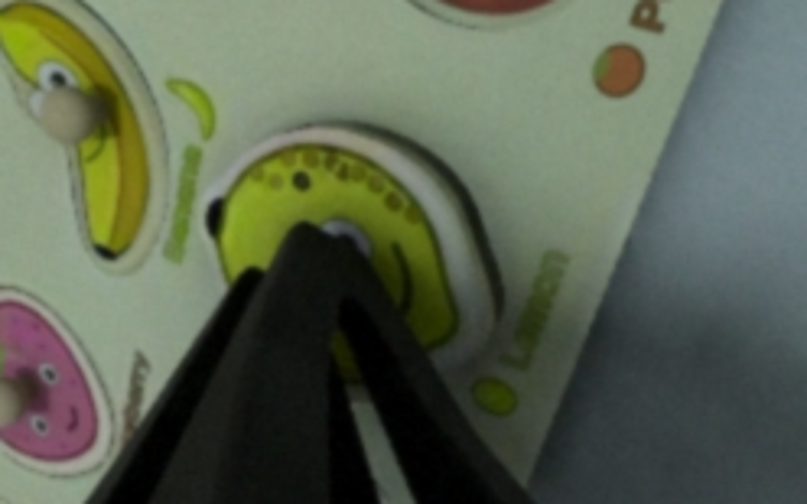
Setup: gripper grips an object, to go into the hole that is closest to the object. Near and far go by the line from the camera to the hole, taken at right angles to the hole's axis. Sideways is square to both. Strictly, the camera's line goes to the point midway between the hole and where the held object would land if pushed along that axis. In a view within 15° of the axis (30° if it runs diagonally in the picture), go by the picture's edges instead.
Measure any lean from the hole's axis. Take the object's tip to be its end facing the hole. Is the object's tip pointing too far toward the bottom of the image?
Yes
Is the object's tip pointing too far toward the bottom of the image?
Yes
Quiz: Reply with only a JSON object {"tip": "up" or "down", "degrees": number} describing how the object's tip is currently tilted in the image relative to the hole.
{"tip": "down", "degrees": 4}
